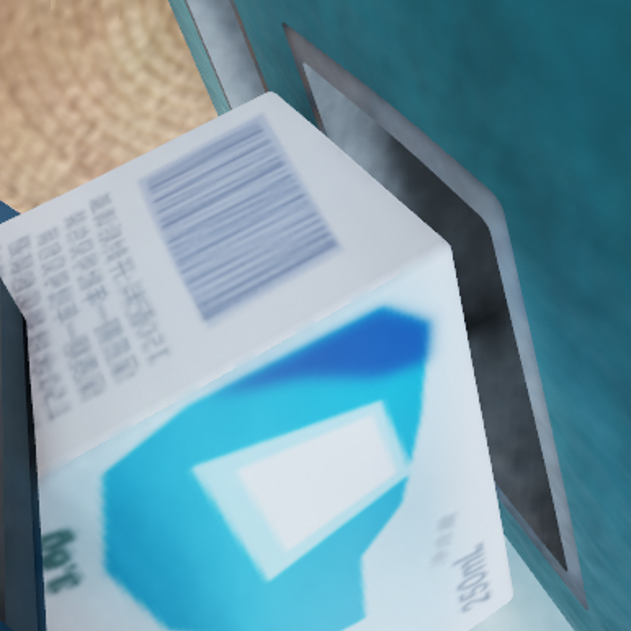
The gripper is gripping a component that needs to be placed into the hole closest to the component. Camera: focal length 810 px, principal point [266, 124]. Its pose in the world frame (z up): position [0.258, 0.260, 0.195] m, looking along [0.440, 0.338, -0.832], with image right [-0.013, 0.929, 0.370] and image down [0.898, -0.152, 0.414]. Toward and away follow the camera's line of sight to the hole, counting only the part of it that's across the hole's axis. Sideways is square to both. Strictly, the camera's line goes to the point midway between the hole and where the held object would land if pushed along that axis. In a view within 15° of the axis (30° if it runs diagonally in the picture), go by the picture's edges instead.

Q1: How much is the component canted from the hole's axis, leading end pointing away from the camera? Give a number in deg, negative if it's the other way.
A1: 5
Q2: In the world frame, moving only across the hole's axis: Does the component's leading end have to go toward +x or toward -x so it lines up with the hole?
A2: -x
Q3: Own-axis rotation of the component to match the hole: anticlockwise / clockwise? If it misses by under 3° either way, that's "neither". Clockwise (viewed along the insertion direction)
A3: neither
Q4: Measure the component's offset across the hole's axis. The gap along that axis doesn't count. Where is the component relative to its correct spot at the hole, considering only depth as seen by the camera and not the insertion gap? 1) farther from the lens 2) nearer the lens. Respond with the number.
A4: 1
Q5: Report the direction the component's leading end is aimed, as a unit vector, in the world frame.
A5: [-0.29, 0.96, -0.05]
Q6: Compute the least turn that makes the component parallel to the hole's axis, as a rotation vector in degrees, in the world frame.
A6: [3, 1, 4]
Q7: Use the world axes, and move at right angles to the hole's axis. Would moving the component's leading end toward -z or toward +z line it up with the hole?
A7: +z
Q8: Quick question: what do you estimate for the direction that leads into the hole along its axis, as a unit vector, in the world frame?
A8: [-0.35, 0.94, 0.00]
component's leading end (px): [396, 343]
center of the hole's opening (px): [436, 319]
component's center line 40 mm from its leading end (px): [116, 505]
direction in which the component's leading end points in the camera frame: [0.88, -0.42, 0.24]
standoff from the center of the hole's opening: 6 mm
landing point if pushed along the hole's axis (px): [432, 321]
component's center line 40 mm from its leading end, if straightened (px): [120, 505]
